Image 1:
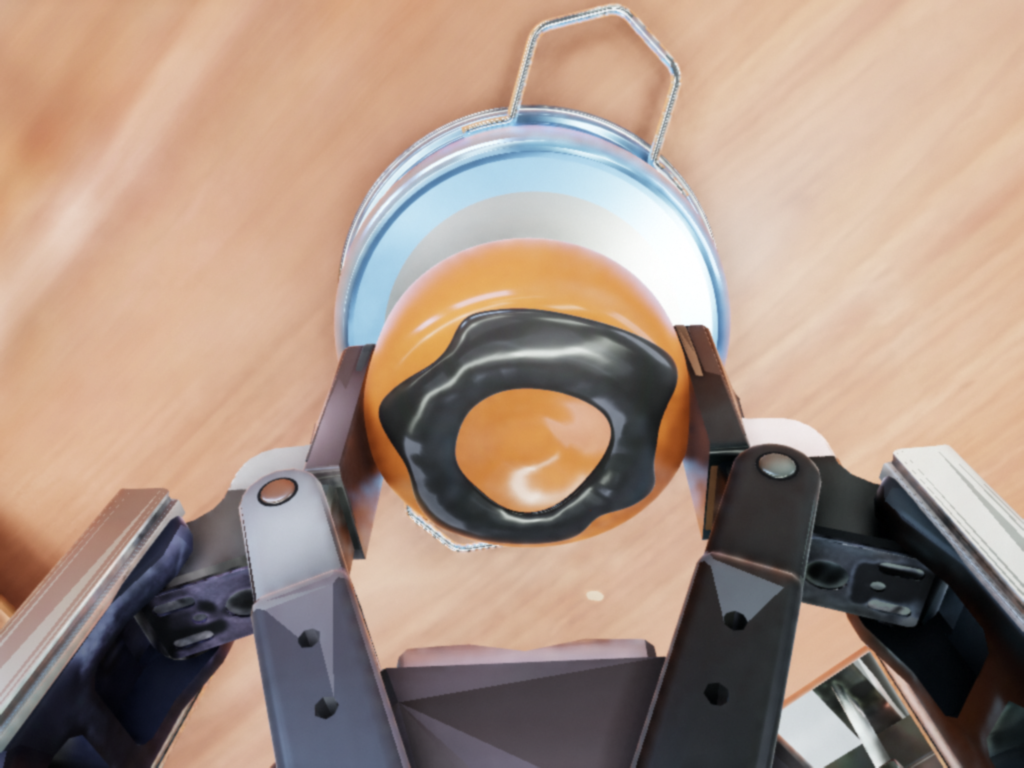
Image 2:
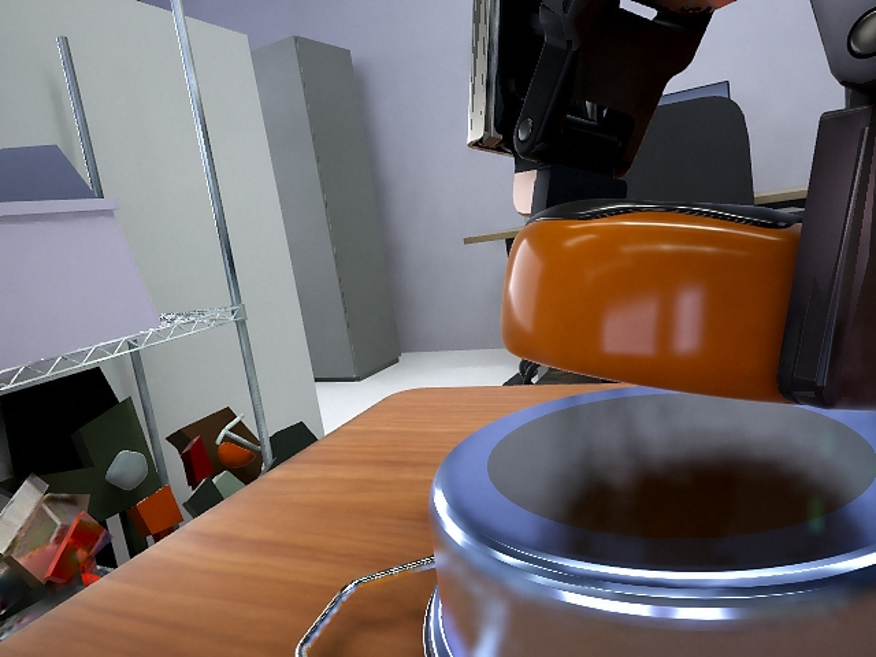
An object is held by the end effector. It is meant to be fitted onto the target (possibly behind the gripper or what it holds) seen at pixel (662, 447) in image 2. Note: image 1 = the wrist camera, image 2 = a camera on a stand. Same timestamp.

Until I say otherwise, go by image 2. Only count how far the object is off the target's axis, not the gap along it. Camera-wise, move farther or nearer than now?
Farther
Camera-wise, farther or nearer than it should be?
Nearer
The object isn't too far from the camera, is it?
No, it isn't.
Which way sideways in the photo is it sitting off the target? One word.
right
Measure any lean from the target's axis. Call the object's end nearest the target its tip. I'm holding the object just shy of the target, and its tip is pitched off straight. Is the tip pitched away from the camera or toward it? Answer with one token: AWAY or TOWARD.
TOWARD
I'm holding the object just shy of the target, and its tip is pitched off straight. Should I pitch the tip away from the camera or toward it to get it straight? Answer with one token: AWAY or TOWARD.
AWAY
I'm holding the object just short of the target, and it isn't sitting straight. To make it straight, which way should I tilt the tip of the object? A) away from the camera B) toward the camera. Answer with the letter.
A
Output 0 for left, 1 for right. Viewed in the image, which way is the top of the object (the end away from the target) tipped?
1
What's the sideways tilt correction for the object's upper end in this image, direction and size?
Left, 13°
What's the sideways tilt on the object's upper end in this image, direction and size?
Right, 13°
